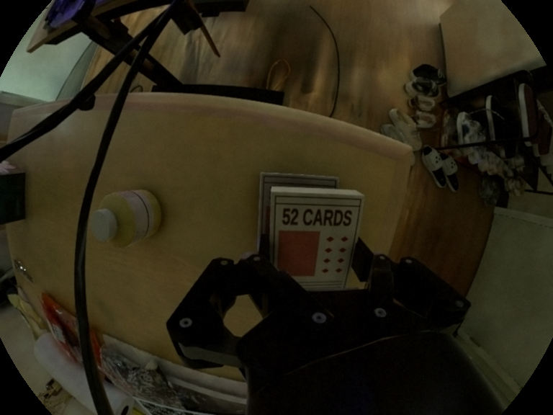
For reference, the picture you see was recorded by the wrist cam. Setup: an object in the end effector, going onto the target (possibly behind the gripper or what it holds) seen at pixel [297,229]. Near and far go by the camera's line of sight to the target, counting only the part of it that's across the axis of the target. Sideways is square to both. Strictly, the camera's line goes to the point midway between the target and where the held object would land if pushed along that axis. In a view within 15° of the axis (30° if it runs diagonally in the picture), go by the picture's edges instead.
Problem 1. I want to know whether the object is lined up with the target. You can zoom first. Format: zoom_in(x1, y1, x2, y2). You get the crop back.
zoom_in(170, 80, 420, 330)
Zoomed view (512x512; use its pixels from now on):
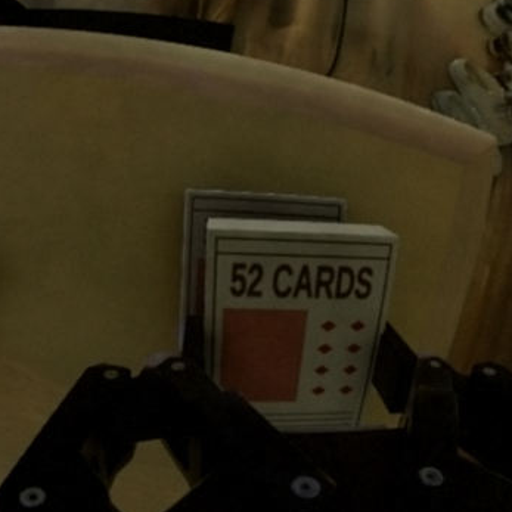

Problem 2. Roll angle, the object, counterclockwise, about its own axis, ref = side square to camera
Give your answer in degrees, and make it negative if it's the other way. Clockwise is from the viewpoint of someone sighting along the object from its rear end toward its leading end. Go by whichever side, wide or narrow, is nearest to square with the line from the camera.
-23

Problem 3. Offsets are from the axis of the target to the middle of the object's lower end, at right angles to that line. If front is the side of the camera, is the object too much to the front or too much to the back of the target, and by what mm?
Too much to the back, 12.8 mm.

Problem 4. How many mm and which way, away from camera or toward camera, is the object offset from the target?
12.8 mm away from the camera.

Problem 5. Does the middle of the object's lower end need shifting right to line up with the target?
No

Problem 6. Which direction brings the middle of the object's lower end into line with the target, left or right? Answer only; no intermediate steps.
Left

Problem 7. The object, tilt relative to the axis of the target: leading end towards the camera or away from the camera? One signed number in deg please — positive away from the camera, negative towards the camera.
-8

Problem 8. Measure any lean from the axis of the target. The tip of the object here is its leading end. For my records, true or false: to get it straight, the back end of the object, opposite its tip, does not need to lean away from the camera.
True
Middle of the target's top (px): [260, 305]
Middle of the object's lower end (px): [287, 333]
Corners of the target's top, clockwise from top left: [184, 188], [348, 198], [326, 406], [177, 401]
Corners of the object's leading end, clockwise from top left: [207, 217], [381, 225], [347, 422], [202, 423]
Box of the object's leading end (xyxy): [202, 217, 381, 423]
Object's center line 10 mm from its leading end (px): [291, 345]
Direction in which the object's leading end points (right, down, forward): [-0.01, -0.29, 0.96]
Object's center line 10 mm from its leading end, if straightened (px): [291, 341]
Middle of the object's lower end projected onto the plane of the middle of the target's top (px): [284, 327]
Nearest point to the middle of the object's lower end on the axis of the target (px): [262, 310]
